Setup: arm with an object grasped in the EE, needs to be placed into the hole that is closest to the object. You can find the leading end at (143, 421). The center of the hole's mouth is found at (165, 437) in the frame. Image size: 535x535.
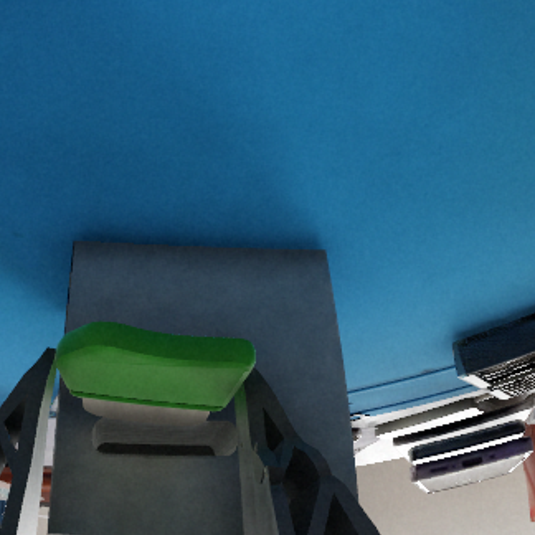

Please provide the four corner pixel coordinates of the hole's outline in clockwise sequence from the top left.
(93, 417), (237, 420), (238, 455), (91, 452)
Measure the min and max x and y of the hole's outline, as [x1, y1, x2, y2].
[91, 417, 238, 455]
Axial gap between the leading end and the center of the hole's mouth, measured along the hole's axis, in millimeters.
Hard to tell when looking along the axis: roughly 0 to 6 mm. A side view would settle it.
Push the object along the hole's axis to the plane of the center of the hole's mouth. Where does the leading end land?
(143, 422)
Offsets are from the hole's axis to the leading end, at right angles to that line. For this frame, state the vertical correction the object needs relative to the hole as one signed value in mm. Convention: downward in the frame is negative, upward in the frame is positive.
-3 mm
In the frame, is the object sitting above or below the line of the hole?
Above
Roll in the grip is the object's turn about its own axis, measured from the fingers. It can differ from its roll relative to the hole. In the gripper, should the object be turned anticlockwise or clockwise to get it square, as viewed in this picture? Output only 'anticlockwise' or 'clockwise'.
anticlockwise
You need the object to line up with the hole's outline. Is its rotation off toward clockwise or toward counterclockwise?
It's off toward clockwise.
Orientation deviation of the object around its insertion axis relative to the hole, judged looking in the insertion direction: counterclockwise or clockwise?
clockwise
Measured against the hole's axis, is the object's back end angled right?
No
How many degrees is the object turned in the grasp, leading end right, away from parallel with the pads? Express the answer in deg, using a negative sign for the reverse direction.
+2
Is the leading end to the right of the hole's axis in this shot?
No
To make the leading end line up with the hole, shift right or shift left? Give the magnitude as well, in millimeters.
5 mm right
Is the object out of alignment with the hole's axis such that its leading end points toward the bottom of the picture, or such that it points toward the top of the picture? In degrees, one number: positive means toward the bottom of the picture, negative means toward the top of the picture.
0
